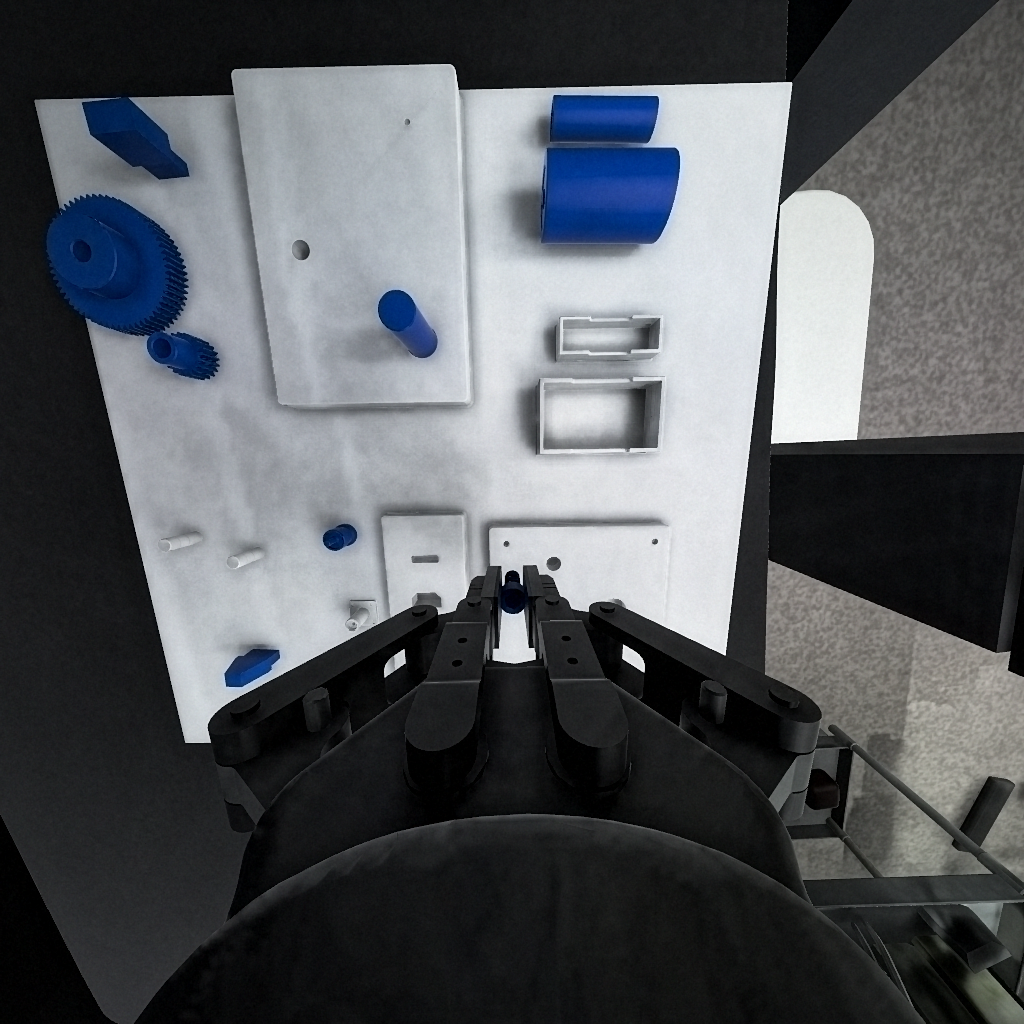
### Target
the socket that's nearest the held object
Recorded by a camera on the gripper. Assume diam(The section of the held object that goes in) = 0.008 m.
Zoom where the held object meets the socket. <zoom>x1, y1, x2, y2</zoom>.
<zoom>410, 500, 570, 660</zoom>
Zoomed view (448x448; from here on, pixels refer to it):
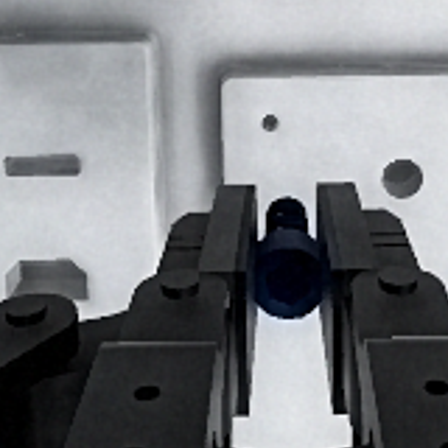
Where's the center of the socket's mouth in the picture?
(402, 178)
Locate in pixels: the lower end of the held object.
(286, 216)
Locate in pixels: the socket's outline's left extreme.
(382, 182)
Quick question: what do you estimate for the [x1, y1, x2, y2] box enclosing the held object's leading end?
[265, 196, 307, 236]
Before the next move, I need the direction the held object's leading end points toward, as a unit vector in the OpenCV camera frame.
[-0.01, -0.18, 0.98]
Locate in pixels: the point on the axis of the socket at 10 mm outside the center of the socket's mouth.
(408, 195)
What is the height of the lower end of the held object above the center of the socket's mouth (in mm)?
25.8 mm
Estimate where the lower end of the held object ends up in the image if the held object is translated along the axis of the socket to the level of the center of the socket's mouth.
(286, 171)
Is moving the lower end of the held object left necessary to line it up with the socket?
No
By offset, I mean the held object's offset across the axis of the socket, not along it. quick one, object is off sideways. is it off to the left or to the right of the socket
to the left
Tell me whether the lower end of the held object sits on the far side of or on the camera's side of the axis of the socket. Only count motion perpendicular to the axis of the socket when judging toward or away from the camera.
Camera's side
